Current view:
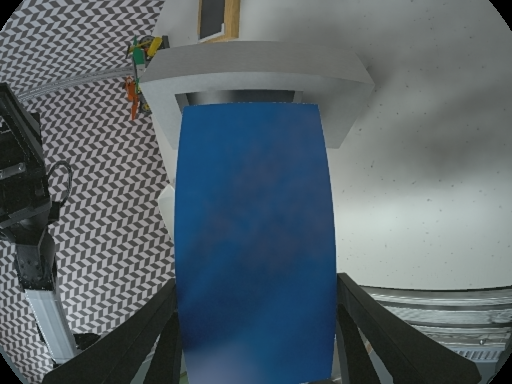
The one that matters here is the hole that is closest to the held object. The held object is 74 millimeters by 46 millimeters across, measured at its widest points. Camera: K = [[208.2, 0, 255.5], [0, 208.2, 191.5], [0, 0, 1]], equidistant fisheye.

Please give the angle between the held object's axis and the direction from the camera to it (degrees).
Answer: 59 degrees
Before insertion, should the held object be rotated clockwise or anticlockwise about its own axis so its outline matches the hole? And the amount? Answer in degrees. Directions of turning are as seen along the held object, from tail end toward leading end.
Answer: 0 degrees
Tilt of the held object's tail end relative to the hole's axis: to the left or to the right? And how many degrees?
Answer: right, 1 degree
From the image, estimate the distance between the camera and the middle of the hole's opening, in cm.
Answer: 13.8 cm
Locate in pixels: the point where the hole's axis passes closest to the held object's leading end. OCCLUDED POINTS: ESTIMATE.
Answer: [239, 124]
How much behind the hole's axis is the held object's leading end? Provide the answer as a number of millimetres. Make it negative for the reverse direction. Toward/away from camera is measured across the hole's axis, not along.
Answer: -1.1
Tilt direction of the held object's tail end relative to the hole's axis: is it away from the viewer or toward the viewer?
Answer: away
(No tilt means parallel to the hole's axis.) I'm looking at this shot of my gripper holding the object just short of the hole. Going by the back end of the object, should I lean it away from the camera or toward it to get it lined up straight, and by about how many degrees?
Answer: Toward the camera, 10°
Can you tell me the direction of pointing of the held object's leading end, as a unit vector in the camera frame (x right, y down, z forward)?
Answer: [-0.03, -0.98, 0.21]
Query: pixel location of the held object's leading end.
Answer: [250, 123]
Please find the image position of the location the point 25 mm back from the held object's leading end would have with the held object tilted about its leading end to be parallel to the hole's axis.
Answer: [251, 156]
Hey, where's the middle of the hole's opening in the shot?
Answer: [239, 117]
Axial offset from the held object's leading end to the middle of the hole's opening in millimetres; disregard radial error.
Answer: 6.6 mm
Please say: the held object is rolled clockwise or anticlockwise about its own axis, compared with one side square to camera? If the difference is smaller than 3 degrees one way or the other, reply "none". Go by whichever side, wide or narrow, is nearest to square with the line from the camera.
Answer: none
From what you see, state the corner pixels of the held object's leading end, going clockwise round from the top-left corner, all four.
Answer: [183, 106], [318, 104], [300, 139], [200, 141]
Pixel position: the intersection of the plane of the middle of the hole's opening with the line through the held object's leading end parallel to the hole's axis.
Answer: [250, 116]
